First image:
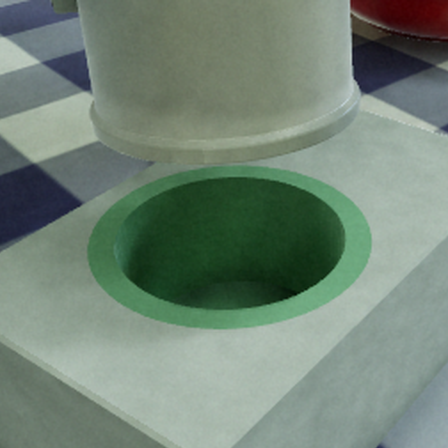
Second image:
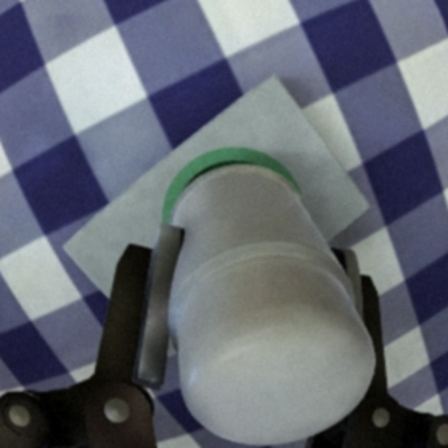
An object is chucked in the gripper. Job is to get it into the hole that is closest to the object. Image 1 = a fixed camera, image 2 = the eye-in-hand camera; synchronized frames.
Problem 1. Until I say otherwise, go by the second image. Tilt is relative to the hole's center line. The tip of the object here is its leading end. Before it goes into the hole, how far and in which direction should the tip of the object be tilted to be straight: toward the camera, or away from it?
6° away from the camera
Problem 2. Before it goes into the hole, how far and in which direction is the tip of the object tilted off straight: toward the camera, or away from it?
6° toward the camera
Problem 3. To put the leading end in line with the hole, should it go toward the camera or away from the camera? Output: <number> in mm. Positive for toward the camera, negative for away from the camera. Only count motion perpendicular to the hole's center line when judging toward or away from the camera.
-3.3
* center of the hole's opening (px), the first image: (230, 235)
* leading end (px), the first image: (226, 110)
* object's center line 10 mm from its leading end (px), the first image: (220, 48)
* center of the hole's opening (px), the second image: (234, 219)
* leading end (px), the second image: (239, 233)
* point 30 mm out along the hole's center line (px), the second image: (241, 245)
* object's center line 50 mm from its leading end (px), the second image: (266, 332)
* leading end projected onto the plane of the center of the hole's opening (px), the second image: (233, 210)
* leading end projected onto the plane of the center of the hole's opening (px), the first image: (235, 244)
